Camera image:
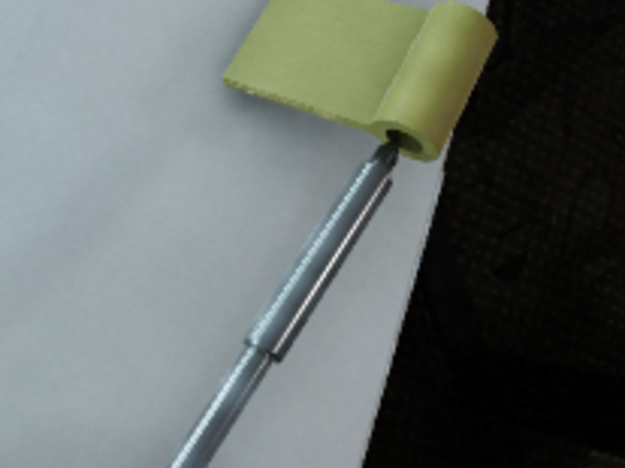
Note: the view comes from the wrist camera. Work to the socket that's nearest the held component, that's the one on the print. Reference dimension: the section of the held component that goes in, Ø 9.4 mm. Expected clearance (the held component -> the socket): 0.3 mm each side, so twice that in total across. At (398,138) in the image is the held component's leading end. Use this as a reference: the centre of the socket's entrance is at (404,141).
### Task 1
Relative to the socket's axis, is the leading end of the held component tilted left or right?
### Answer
Right
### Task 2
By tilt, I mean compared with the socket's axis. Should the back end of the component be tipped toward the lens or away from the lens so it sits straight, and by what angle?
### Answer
Away from the lens, 7.0°
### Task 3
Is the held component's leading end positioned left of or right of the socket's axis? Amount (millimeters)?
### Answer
Left, 2 mm
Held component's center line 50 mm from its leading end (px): (284,315)
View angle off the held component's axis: 60.8°
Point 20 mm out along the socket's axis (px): (367,213)
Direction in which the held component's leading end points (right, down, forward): [0.48, -0.75, 0.45]
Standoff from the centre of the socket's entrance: 0 mm
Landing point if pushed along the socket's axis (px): (398,137)
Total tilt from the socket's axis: 8.4°
